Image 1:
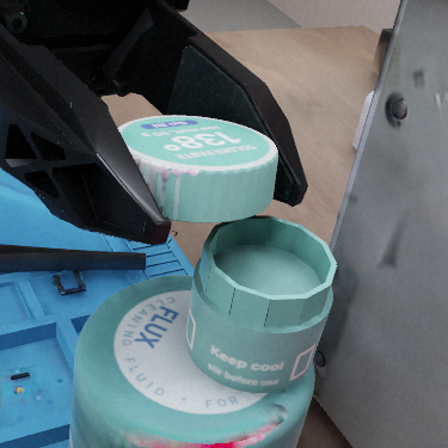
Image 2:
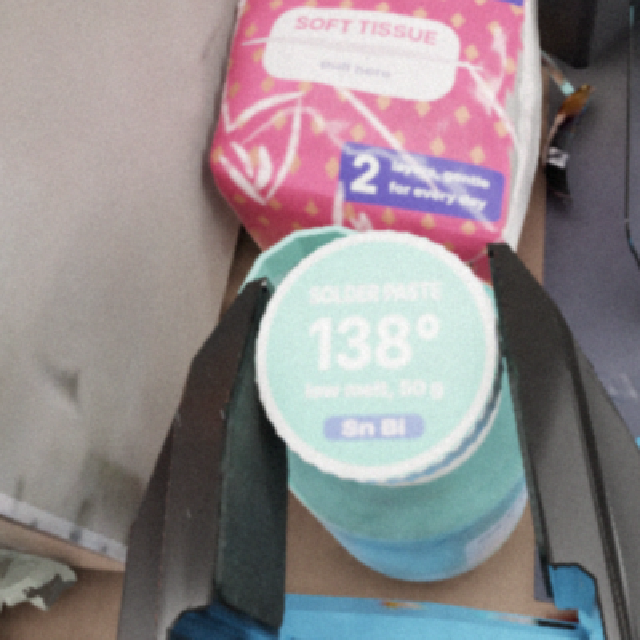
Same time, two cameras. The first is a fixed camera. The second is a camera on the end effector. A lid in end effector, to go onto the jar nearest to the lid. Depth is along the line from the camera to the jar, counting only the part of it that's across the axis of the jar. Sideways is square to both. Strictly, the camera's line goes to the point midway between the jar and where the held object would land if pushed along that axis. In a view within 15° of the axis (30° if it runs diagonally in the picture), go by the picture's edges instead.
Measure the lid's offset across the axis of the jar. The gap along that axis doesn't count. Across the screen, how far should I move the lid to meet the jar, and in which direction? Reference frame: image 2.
7.2 mm to the left
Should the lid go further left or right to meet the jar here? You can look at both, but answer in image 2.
left
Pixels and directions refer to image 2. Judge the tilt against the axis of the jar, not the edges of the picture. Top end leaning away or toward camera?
toward
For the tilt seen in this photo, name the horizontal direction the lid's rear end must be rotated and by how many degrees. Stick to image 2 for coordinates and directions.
Right, 8°
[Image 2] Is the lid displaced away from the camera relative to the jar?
No
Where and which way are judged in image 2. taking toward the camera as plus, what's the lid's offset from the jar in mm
+20.3 mm
